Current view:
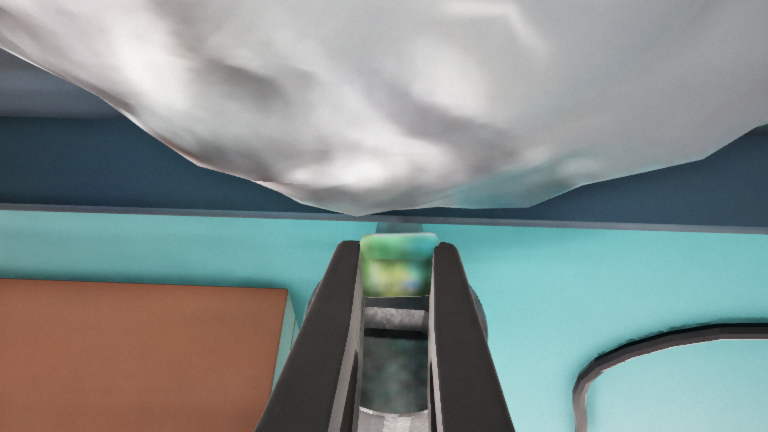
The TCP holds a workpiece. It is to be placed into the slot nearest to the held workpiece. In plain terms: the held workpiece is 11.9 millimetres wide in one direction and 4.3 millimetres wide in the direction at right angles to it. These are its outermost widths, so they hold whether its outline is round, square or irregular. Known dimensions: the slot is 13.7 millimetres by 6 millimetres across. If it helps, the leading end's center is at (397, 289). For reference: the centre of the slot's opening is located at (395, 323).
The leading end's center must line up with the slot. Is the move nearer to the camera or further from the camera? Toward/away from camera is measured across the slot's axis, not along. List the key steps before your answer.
Leading end at (397, 289), slot at (395, 323)
Gap along the axis ≈ 13.4 mm
Pushed straight in, it lands at (392, 327)
Its miss has a component of 4.5 px nearer to the camera
Scale that way ≈ 5.02 px/mm
Offset = 4.5 / 5.02 = 0.9 mm
So: Further

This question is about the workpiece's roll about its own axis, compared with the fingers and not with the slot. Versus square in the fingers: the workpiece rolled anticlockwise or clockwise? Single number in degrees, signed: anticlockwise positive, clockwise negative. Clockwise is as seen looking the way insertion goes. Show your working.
Across its leading end, its midline runs from (360, 290) to (433, 288)
Square in the fingers, that would run from (360, 287) to (433, 291)
So it's rolled about 5° anticlockwise
So: 5

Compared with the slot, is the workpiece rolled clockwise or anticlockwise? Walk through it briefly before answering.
Across its leading end, its midline runs from (360, 290) to (433, 288)
Matched to the slot, that would run from (360, 287) to (433, 291)
So it's rolled about 5° anticlockwise
So: Anticlockwise

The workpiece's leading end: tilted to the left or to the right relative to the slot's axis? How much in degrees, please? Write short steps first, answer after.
Leading end at (397, 289)
10 mm back along its center line: (399, 255)
If it were straight, that would be at (400, 254)
The difference has a component of 1.4 px to the left
At about 6.73 px/mm, that's 1.4 / 6.73 = 0.2 mm
Its tail end leans asin(0.2 / 10) = 1° that way, so its leading end points to the right
So: 1 deg right

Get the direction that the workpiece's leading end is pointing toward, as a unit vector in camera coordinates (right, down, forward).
[-0.02, 0.60, 0.80]

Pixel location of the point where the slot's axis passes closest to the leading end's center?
(400, 284)
